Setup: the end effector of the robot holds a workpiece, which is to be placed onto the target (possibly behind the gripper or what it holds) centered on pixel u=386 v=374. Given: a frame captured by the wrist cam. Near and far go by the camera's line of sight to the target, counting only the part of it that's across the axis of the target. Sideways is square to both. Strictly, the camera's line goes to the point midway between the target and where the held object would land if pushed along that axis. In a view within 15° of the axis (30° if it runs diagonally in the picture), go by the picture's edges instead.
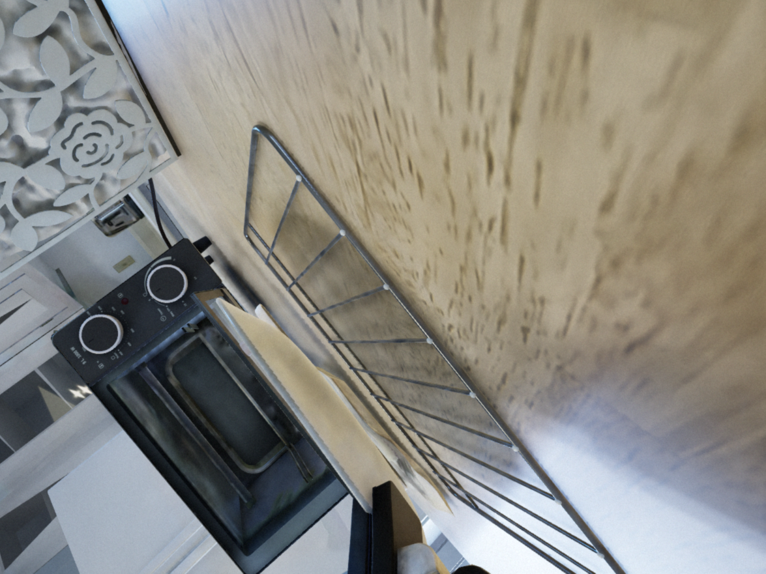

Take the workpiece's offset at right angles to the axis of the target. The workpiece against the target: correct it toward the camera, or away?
away
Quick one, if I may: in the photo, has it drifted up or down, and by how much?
Down, 2.0 mm
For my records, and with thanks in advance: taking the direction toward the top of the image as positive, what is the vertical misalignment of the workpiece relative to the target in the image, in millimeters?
-2.0 mm
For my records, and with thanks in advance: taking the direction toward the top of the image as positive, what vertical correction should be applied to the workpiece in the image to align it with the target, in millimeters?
+2.0 mm
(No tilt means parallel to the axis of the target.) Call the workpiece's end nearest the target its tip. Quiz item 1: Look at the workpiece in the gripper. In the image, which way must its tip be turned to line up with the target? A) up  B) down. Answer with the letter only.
A
